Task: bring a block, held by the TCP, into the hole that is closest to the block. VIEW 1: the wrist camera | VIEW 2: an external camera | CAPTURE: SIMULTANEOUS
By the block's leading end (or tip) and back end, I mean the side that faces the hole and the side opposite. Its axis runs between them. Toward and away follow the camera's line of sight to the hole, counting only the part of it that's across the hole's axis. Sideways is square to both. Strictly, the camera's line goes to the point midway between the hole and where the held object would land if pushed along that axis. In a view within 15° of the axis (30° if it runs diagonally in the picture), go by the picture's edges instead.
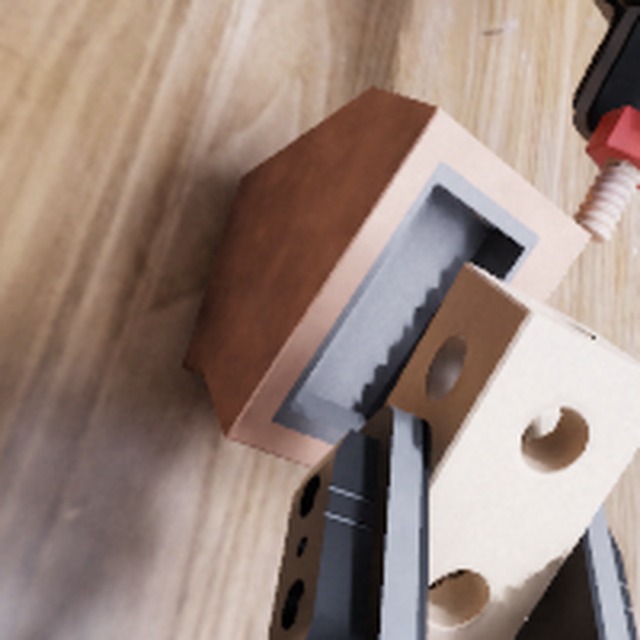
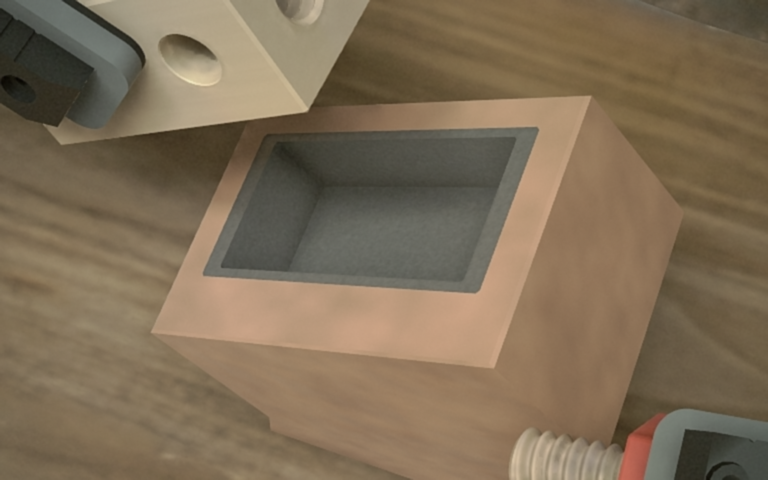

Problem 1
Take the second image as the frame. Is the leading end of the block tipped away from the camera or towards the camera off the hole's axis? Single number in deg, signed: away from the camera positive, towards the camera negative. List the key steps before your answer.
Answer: Leading end at (212, 73)
10 mm back along its center line: (181, 32)
If it were straight, that would be at (177, 40)
The difference has a component of 2.9 px away from the camera
At about 2.93 px/mm, that's 2.9 / 2.93 = 1.0 mm
Its back end leans asin(1.0 / 10) = 6° that way, so its leading end points towards the camera
Final answer: -6
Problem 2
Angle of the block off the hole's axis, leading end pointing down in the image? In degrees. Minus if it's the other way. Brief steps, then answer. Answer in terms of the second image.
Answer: Leading end at (212, 73)
10 mm back along its center line: (181, 32)
If it were straight, that would be at (177, 40)
The difference has a component of 8.4 px up in the image
At about 5.63 px/mm, that's 8.4 / 5.63 = 1.5 mm
Its back end leans asin(1.5 / 10) = 9° that way, so its leading end points down in the image
Final answer: 9
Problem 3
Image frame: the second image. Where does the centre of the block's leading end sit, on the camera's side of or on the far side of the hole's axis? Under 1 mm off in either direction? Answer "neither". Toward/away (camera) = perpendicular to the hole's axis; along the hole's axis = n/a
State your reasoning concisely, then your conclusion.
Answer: The second image: leading end at (212, 73), hole at (361, 205)
The first image: leading end at (448, 434), hole at (410, 326)
Let g be the gap along the axis, d the offset away from the second image's camera, and s the offset downward in the second image
s ≈ 0.9 mm
In the second image it looks 36.1 mm out along the axis: 0.76 g + 0.64 d = 36.1
In the first image it looks -9.4 mm across the axis (right is positive): -0.96 d - 0.28 s = -9.4
Solving: g = 39.5 mm, d = 9.5 mm
Final answer: Far side
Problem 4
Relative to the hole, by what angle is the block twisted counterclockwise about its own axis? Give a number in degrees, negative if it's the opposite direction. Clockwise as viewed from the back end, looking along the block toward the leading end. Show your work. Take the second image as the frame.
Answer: Across its leading end, its midline runs from (176, 131) to (246, 18)
Matched to the hole, that would run from (170, 132) to (252, 17)
So it's rolled about 5° counterclockwise
Final answer: 5
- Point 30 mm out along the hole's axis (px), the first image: (466, 383)
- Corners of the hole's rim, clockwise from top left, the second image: (275, 141), (517, 136), (462, 282), (219, 267)
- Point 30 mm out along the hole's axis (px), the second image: (268, 118)
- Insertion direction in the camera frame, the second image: [0.55, 0.51, 0.67]
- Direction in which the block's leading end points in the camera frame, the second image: [0.49, 0.65, 0.58]
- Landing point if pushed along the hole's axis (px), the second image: (335, 187)
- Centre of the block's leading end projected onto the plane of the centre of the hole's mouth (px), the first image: (377, 349)
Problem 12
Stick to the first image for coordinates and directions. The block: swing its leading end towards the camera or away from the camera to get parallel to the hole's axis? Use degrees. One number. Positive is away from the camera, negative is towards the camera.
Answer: -10
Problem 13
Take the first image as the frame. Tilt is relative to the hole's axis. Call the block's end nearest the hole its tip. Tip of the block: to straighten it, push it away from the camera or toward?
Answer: Toward
